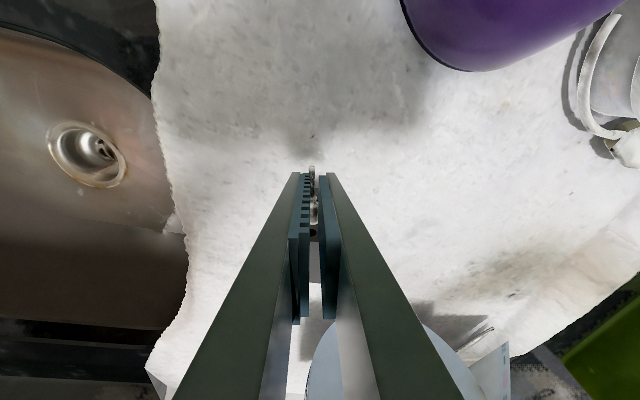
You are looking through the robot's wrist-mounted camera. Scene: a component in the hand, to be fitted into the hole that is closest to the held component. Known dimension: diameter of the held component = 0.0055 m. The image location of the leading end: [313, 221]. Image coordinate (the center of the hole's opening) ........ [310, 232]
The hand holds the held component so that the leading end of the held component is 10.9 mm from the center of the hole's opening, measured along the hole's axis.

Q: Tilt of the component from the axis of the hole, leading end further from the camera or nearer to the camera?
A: further

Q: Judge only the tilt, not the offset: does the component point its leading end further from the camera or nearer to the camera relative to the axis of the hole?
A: further

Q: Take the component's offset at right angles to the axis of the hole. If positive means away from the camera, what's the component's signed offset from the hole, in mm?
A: -7 mm

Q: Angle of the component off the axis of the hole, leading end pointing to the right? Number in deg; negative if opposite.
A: -1.1

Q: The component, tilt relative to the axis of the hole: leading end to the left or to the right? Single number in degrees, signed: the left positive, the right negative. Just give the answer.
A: 1.1

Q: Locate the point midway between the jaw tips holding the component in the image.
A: [313, 200]

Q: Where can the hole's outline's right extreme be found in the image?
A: [316, 232]

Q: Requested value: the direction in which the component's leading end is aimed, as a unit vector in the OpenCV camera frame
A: [0.00, 0.79, 0.61]

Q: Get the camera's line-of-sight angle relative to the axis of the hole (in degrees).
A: 53.9 deg

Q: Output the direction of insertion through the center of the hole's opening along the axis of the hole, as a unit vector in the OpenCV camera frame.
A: [0.03, 0.89, 0.46]

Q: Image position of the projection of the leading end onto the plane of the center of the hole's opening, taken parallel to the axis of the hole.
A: [314, 241]
